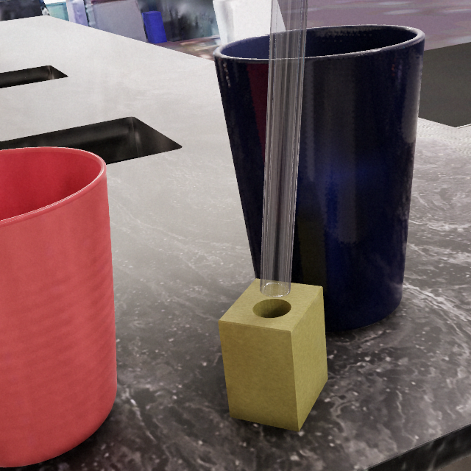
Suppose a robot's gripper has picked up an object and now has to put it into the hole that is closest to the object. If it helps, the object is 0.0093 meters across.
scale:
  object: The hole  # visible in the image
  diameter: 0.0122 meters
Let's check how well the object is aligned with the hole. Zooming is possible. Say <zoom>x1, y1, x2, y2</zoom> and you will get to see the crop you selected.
<zoom>190, 170, 370, 350</zoom>
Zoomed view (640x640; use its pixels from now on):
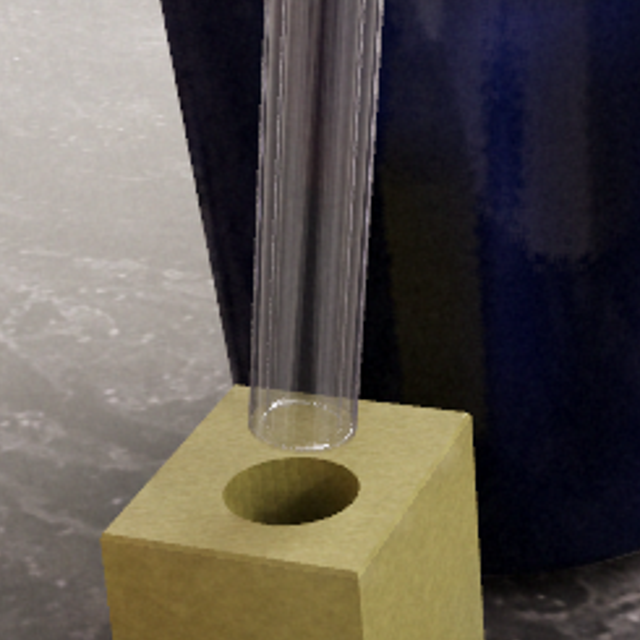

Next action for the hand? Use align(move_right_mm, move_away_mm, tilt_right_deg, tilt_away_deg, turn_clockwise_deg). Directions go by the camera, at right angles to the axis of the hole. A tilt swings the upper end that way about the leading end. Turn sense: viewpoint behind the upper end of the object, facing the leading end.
align(-1.5, 4.4, -7, 3, 0)

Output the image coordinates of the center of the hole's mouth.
(291, 490)

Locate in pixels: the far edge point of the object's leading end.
(300, 398)

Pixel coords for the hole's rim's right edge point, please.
(360, 484)

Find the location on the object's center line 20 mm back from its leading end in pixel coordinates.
(313, 215)

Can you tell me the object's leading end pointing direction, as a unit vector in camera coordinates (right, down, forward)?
[-0.02, 0.90, 0.44]

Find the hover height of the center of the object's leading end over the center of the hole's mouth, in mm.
9

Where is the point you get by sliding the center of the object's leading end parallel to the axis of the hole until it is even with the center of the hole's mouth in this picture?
(310, 513)

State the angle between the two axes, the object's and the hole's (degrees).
7
